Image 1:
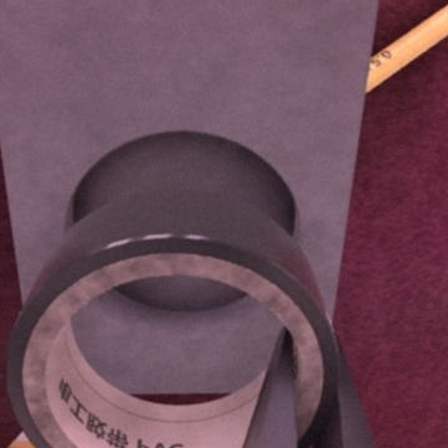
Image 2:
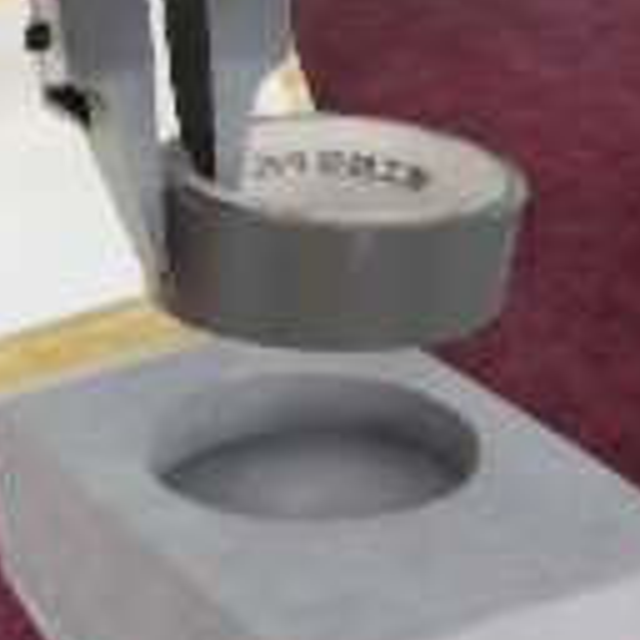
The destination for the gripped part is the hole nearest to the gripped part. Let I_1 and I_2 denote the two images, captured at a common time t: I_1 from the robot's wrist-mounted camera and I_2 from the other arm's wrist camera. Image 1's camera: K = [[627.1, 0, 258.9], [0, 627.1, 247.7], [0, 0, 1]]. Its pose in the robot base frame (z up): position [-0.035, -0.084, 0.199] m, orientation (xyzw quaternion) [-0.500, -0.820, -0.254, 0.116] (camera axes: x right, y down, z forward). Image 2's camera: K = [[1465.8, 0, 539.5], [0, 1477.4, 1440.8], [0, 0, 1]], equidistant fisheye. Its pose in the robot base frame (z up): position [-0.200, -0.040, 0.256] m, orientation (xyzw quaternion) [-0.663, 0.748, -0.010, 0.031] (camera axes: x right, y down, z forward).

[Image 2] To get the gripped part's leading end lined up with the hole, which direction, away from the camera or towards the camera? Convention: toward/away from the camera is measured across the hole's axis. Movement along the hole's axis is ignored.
Towards
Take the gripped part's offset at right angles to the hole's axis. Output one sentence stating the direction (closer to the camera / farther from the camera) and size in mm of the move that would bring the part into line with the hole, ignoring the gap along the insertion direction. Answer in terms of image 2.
Move it 0.8 mm closer to the camera.
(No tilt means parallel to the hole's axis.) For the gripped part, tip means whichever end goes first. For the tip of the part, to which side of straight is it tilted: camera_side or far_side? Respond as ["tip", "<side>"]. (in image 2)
["tip", "far_side"]
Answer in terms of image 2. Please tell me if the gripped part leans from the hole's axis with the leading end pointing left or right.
Left
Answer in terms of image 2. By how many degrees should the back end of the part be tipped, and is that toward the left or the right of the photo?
2°, toward the left.
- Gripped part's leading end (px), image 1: (180, 319)
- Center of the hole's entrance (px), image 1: (185, 244)
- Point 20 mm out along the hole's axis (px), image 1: (183, 288)
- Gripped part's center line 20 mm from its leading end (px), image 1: (176, 381)
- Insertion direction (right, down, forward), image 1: [-0.08, -0.48, 0.87]
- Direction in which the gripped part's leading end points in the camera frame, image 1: [-0.08, -0.43, 0.90]
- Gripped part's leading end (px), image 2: (322, 280)
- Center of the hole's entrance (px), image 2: (311, 440)
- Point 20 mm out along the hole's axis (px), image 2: (318, 338)
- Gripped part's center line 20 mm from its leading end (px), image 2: (336, 171)
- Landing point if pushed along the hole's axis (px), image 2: (311, 438)
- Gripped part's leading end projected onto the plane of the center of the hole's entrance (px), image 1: (183, 247)
